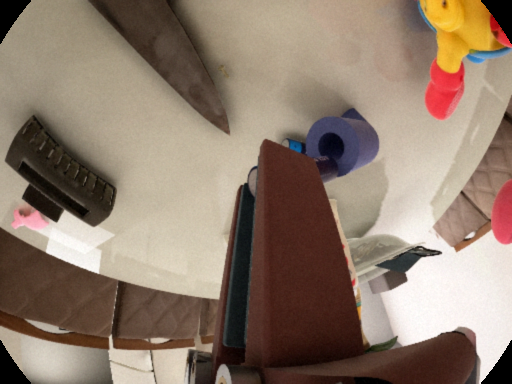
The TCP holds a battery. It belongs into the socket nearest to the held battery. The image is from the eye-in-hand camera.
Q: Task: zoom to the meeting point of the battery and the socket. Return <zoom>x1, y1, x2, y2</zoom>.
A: <zoom>280, 130, 380, 230</zoom>
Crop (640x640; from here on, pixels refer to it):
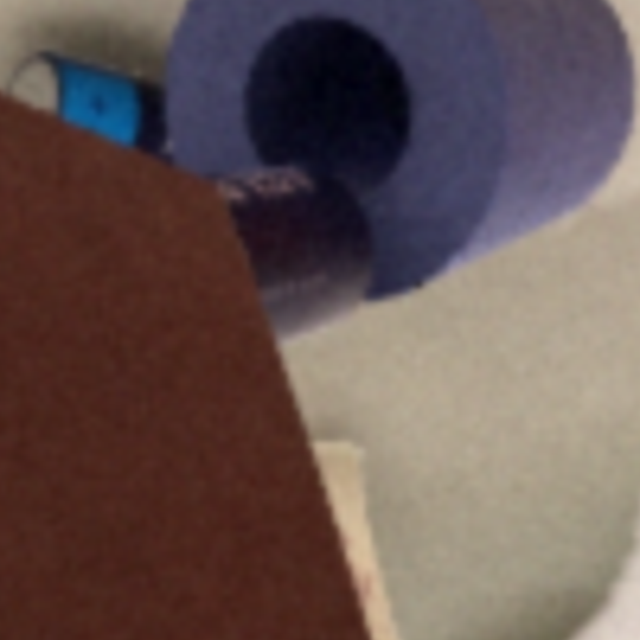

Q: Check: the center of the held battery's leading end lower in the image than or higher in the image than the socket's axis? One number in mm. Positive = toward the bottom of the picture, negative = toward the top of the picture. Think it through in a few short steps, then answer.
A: Leading end at (303, 248), socket at (325, 110)
Gap along the axis ≈ 7.3 mm
Pushed straight in, it lands at (340, 235)
Its miss has a component of 125.4 px toward the bottom of the picture
Scale that way ≈ 11.49 px/mm
Offset = 125.4 / 11.49 = 10.9 mm
Final answer: 10.9

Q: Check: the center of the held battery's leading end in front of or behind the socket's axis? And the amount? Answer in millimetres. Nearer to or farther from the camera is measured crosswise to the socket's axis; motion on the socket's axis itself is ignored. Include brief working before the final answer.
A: Leading end at (303, 248), socket at (325, 110)
Gap along the axis ≈ 7.3 mm
Pushed straight in, it lands at (340, 235)
Its miss has a component of 17.6 px away from the viewer
Scale that way ≈ 9.96 px/mm
Offset = 17.6 / 9.96 = 1.8 mm
Final answer: Behind, 1.8 mm

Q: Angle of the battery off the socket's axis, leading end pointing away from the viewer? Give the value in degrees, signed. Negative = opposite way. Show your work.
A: Leading end at (303, 248)
10 mm back along its center line: (239, 263)
If it were straight, that would be at (244, 269)
The difference has a component of 2.6 px away from the viewer
At about 10.82 px/mm, that's 2.6 / 10.82 = 0.2 mm
Its back end leans asin(0.2 / 10) = 1° that way, so its leading end points toward the viewer
Final answer: -1
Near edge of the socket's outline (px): (407, 86)
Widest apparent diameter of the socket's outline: 190 px
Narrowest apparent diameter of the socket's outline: 164 px
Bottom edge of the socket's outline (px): (350, 202)
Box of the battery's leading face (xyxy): [233, 164, 377, 332]
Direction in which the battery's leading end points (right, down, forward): [0.76, -0.20, 0.62]
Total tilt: 3°
